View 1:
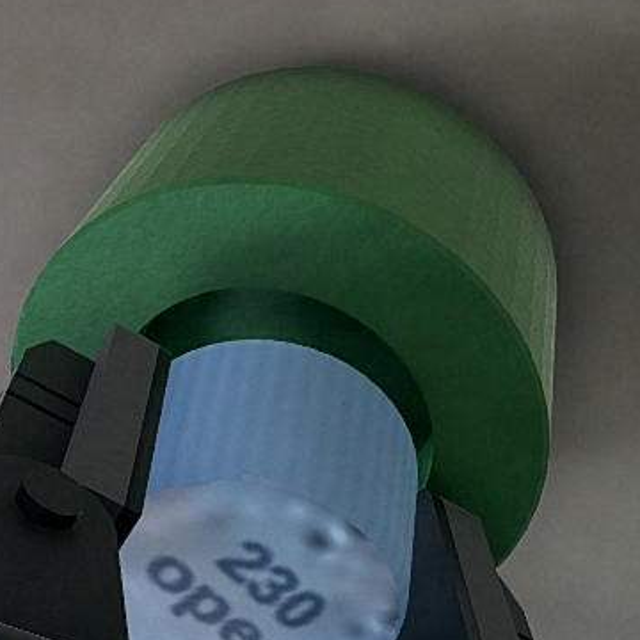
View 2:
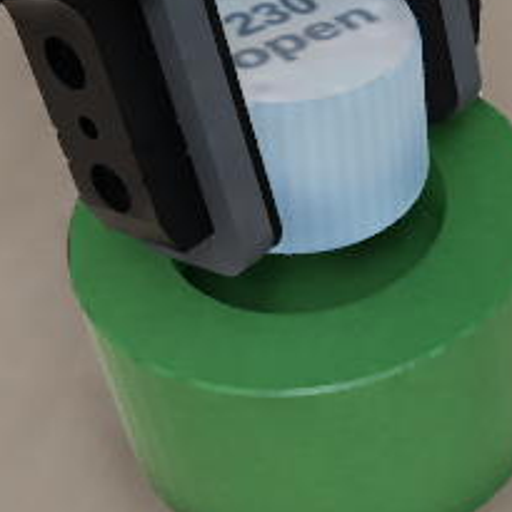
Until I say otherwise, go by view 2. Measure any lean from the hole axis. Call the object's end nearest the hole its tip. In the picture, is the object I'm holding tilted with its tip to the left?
Yes

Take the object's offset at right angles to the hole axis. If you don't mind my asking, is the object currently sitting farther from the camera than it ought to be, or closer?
farther

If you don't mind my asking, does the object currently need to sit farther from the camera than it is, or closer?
closer

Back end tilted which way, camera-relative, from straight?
Away from the camera.
